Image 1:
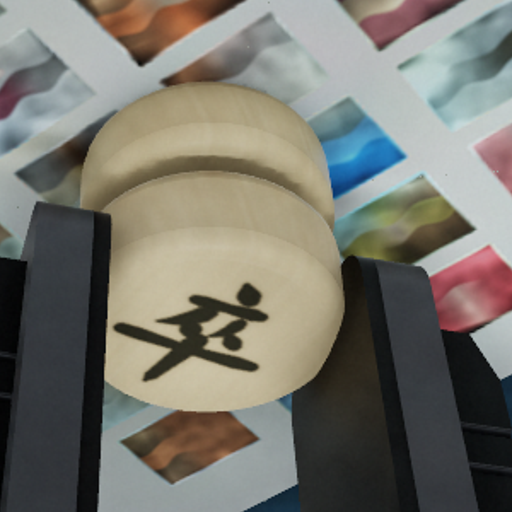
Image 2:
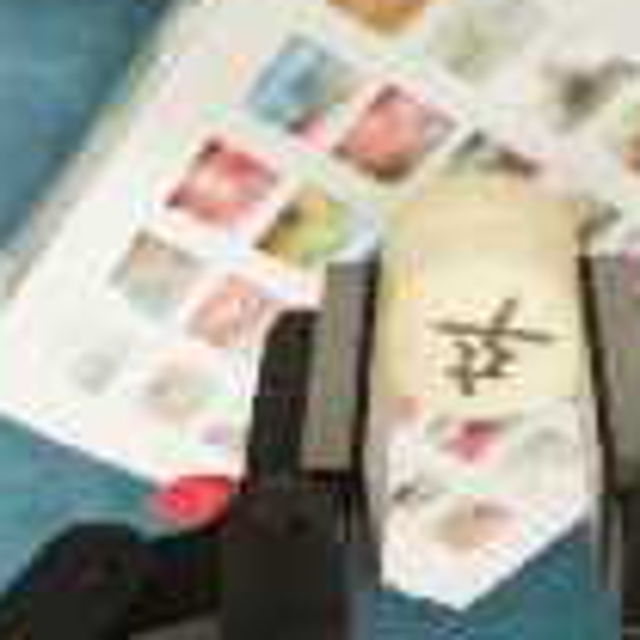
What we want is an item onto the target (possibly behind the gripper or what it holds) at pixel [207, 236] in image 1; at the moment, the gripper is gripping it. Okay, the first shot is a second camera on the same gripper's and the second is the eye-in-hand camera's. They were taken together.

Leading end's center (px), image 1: [207, 254]
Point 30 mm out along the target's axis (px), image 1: [222, 490]
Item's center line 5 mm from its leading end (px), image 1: [208, 295]
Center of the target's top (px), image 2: [480, 290]
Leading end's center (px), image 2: [480, 297]
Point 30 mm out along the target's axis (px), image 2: [484, 465]
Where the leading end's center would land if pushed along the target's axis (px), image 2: [480, 287]
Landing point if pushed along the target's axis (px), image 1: [206, 240]

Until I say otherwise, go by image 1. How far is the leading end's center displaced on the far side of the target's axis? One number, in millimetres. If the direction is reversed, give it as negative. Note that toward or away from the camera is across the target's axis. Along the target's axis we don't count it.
0.5

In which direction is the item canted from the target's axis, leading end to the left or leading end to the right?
Right

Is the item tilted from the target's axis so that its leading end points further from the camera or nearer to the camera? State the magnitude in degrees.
5° nearer

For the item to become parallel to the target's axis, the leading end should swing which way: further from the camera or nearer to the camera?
Further

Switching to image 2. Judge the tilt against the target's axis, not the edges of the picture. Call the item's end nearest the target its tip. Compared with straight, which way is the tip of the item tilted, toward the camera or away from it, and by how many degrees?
Away from the camera, 5°
